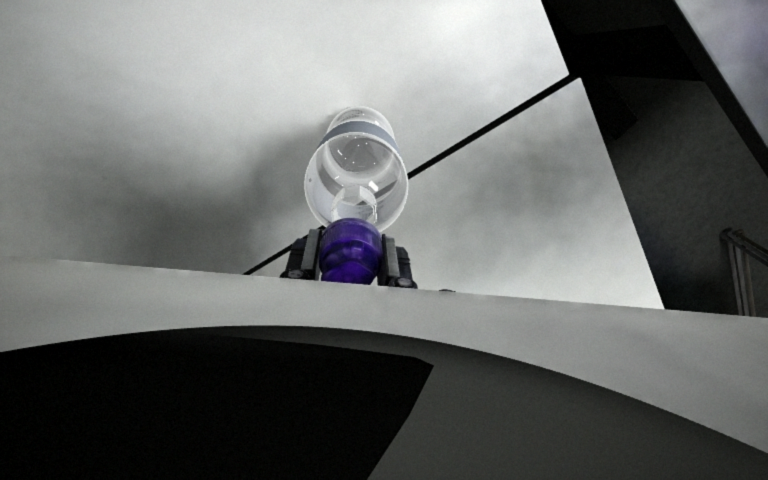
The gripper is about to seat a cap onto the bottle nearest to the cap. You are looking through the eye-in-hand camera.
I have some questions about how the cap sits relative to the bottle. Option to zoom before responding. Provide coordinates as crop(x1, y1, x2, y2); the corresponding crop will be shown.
crop(270, 160, 420, 310)
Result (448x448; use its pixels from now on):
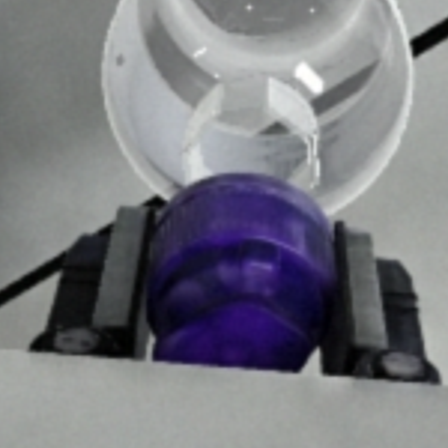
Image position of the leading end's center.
(243, 249)
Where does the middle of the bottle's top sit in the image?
(249, 171)
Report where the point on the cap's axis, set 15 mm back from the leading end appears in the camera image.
(239, 305)
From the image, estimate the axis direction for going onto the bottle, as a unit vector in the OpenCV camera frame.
[-0.04, -0.42, 0.90]
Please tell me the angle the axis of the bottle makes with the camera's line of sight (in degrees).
22
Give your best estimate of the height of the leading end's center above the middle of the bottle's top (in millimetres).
25.2
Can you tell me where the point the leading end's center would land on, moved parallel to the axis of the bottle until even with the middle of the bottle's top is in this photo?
(248, 192)
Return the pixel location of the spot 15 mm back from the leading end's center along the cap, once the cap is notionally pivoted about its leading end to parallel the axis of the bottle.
(239, 289)
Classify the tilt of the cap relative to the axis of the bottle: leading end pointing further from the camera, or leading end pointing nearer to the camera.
nearer
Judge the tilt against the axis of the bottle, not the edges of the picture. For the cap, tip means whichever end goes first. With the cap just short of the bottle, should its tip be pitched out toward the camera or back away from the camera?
Back away from the camera
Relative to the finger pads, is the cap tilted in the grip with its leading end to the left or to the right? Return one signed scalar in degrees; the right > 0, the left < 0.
0
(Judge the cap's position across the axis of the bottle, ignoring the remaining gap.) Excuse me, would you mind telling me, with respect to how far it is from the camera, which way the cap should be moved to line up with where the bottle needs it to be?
Nearer the camera
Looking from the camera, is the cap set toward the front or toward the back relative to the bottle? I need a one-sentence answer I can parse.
It is set toward the back.
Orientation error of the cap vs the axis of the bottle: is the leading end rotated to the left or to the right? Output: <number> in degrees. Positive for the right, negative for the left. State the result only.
-1
